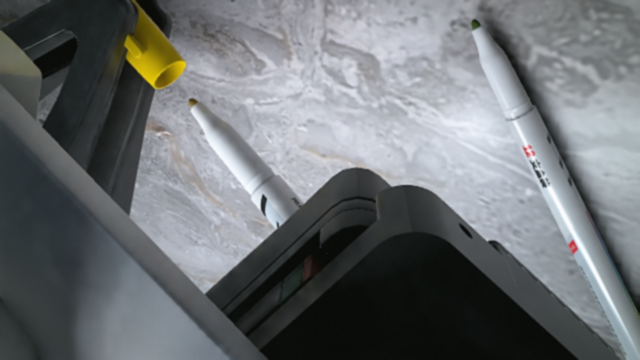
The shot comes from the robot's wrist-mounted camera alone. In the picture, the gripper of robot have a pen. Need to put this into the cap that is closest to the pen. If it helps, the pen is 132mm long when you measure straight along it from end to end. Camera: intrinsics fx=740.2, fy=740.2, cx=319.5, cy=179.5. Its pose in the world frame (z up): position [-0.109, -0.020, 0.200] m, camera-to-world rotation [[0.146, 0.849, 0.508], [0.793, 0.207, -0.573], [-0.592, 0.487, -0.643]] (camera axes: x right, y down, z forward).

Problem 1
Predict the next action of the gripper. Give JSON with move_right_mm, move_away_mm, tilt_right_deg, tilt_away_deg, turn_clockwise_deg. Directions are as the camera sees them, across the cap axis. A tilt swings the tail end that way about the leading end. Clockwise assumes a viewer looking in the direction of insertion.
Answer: {"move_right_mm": 0.3, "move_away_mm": -6.1, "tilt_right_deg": 1, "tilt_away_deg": 1, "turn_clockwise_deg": 0}
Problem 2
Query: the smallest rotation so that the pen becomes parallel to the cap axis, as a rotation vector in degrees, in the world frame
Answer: [-1, 1, 0]
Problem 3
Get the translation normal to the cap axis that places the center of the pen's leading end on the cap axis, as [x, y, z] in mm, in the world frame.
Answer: [-4.0, 3.1, 3.4]
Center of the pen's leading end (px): (189, 99)
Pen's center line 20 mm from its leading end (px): (235, 152)
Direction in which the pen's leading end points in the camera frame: [-0.65, -0.74, 0.17]
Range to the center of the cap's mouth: 20.3 cm
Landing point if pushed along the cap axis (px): (175, 82)
